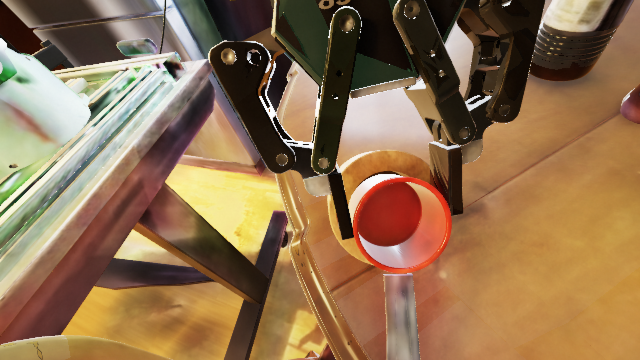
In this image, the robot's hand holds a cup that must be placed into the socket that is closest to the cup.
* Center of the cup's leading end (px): [385, 211]
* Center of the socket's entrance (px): [388, 209]
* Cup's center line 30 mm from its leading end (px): [399, 223]
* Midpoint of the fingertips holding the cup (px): [396, 224]
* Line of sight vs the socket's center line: 18°
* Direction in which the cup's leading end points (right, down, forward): [0.00, -0.10, 1.00]
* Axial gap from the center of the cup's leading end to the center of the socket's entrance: 0.9 mm
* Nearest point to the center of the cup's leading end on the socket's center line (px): [388, 209]
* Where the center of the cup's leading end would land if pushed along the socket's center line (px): [385, 211]
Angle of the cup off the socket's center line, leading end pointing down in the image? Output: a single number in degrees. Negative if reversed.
-1
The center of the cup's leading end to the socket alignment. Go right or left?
Right
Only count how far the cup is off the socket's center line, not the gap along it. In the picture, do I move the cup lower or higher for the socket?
Move it higher in the picture.
